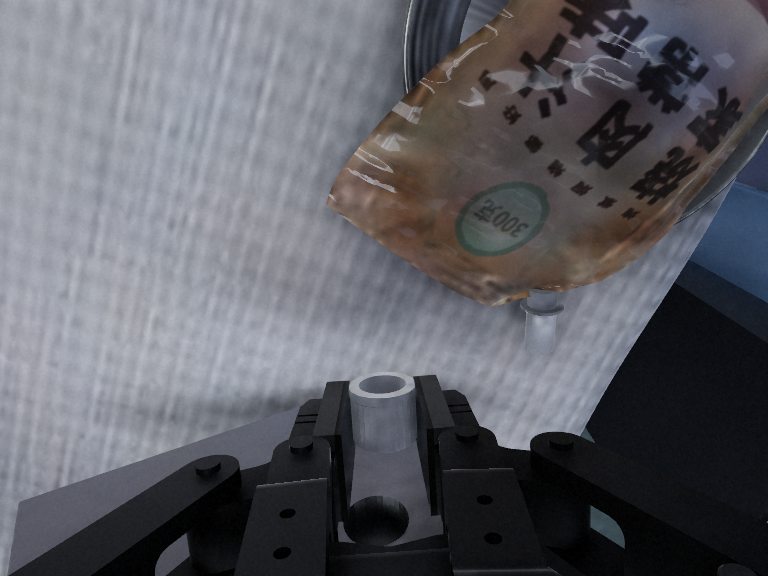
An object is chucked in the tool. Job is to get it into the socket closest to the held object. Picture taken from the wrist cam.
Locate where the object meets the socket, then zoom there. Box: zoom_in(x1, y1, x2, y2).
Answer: zoom_in(260, 306, 530, 576)
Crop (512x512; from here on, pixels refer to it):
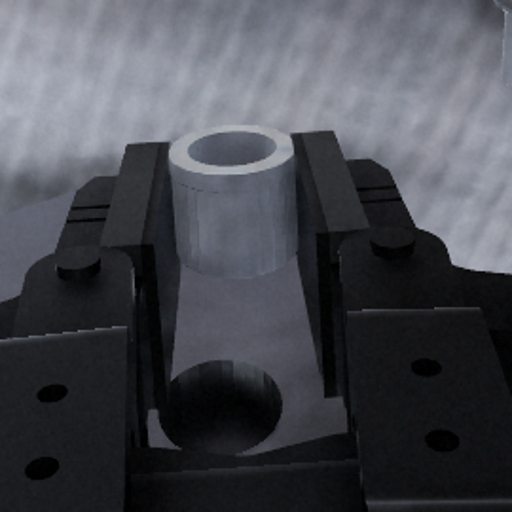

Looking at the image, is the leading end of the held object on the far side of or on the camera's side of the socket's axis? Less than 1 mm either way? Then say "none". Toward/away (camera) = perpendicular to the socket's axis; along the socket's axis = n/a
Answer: far side

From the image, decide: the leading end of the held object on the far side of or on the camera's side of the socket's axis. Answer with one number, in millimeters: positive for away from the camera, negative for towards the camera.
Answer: 3

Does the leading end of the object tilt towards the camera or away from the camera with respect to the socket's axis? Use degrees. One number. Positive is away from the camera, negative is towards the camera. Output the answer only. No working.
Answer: -9

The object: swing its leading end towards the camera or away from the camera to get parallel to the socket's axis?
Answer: away

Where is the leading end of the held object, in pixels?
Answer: x=237, y=249

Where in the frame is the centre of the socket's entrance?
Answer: x=220, y=405

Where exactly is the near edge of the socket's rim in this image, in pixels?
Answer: x=223, y=456

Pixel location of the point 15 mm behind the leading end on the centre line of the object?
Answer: x=232, y=157

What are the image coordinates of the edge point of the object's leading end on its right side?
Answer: x=298, y=244

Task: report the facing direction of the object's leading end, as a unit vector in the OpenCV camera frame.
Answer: [0.05, 0.98, 0.21]

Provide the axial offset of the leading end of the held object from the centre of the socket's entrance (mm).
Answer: 27 mm

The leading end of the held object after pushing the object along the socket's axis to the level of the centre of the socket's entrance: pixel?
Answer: x=248, y=387

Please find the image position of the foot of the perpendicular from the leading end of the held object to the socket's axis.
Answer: x=207, y=266
